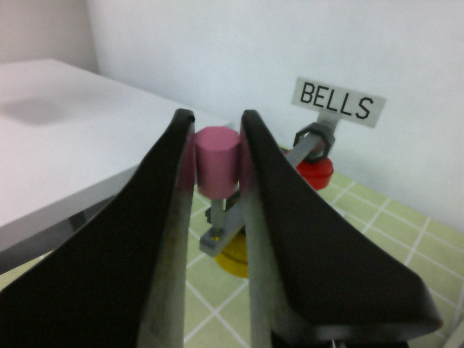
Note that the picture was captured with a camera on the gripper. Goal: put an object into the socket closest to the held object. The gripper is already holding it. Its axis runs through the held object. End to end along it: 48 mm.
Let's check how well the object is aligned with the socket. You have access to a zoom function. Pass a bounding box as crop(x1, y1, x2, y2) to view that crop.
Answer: crop(170, 150, 270, 250)
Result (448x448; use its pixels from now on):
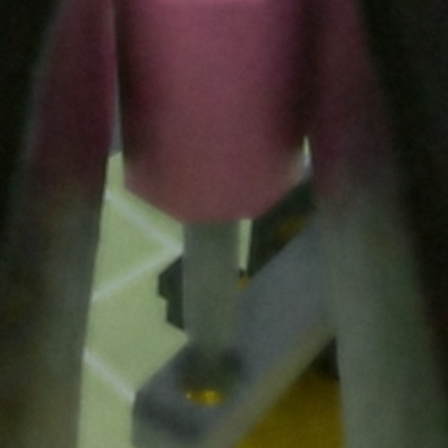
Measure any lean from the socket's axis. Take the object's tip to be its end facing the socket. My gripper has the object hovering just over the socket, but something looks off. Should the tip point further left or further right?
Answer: Further left.
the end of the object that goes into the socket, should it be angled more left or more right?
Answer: left
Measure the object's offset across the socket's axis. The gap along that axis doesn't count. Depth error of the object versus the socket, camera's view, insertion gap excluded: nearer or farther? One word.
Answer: farther
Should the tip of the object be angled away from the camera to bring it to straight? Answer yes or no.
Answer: no
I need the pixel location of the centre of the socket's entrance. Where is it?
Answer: [208, 374]
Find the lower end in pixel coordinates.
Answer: [210, 355]
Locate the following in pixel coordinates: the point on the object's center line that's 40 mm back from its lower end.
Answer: [211, 29]
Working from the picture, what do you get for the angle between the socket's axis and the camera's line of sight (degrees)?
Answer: 42 deg
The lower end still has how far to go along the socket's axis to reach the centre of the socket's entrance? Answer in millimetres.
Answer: 2.0 mm
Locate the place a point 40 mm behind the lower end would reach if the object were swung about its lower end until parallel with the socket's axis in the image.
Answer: [239, 10]
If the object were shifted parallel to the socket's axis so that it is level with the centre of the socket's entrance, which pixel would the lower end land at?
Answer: [209, 369]
